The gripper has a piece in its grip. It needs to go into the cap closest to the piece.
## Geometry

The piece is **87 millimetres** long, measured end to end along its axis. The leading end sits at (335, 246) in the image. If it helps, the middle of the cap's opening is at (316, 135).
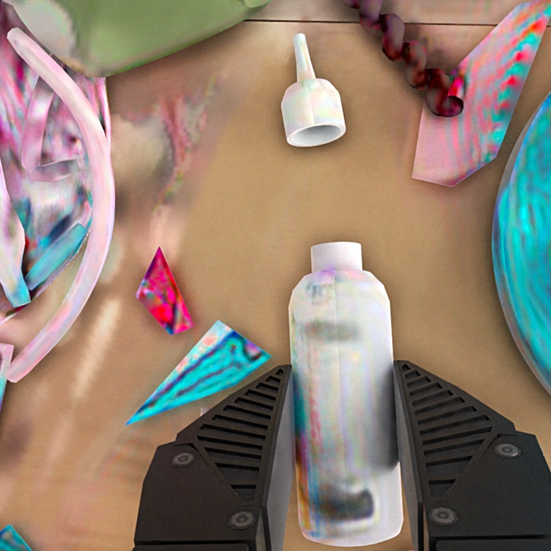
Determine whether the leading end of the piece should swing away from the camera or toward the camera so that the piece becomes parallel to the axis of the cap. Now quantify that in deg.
0 degrees
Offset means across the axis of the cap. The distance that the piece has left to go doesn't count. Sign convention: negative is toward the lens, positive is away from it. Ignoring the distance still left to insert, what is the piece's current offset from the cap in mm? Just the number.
-9.8
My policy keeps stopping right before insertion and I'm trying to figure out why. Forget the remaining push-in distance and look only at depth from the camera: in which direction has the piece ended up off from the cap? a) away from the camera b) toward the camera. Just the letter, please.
b
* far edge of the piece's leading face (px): (336, 250)
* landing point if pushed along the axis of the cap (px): (314, 124)
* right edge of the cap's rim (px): (341, 130)
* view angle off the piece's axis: 80 degrees
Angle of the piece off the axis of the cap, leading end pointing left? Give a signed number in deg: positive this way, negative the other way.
-7
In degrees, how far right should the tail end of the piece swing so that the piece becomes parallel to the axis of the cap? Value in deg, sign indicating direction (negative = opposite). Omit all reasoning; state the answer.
7
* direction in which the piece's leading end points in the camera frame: [-0.05, -0.99, 0.10]
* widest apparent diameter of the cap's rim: 50 px
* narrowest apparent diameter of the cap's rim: 18 px
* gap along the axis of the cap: 39.9 mm
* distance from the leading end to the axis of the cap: 9.8 mm
